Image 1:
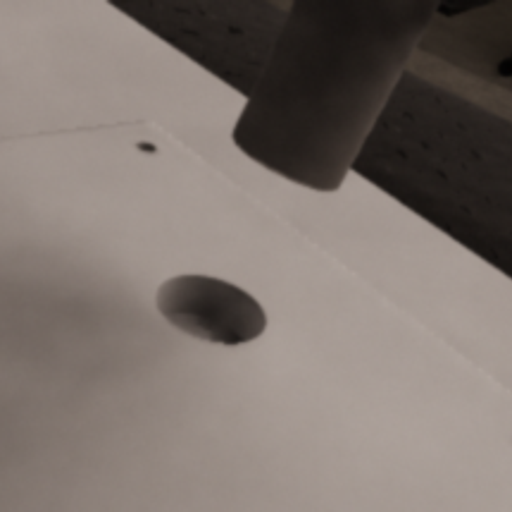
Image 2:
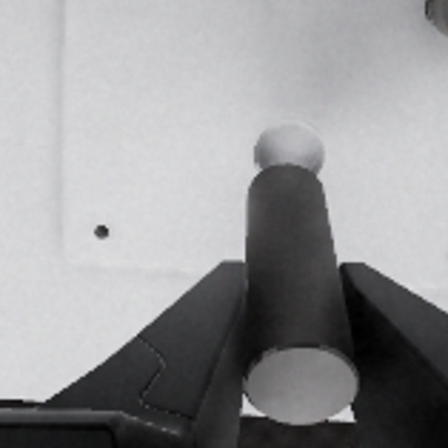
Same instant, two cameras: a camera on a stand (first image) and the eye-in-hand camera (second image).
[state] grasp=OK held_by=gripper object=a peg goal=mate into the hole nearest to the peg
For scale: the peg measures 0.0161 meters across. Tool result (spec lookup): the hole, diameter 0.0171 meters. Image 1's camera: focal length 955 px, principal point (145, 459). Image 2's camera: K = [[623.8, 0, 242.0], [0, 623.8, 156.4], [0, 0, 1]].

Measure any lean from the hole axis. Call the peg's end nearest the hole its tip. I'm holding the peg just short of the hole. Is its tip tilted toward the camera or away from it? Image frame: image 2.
Toward the camera.
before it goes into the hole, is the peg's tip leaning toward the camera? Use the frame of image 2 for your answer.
yes
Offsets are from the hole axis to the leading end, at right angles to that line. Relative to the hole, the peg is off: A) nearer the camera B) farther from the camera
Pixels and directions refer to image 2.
B
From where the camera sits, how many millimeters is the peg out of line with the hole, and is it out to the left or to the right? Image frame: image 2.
3 mm, to the left
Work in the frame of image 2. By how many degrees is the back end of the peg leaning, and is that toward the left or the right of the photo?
4°, toward the left.
